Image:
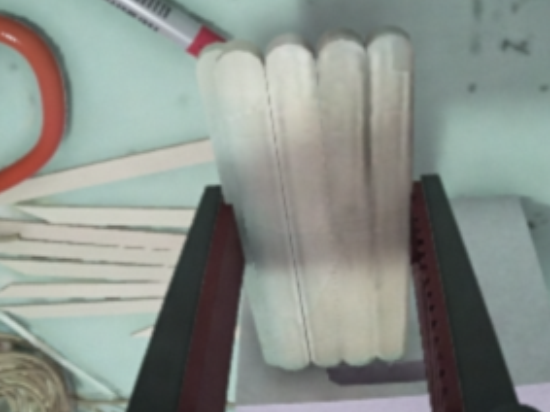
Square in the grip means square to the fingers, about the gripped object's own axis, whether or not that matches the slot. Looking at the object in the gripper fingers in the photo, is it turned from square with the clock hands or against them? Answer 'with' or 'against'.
against
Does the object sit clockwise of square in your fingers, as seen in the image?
No
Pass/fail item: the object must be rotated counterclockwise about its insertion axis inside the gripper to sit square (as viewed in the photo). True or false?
False
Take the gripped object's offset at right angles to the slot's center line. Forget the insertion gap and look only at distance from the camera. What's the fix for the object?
Move it toward the camera.
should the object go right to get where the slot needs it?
yes
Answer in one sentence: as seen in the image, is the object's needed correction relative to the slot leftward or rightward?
Its needed correction is rightward.
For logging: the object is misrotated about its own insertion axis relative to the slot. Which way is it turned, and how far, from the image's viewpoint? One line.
counterclockwise 2 degrees
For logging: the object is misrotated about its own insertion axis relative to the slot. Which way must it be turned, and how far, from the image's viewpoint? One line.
clockwise 2 degrees
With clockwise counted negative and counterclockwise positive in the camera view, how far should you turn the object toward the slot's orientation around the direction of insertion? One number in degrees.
-2°
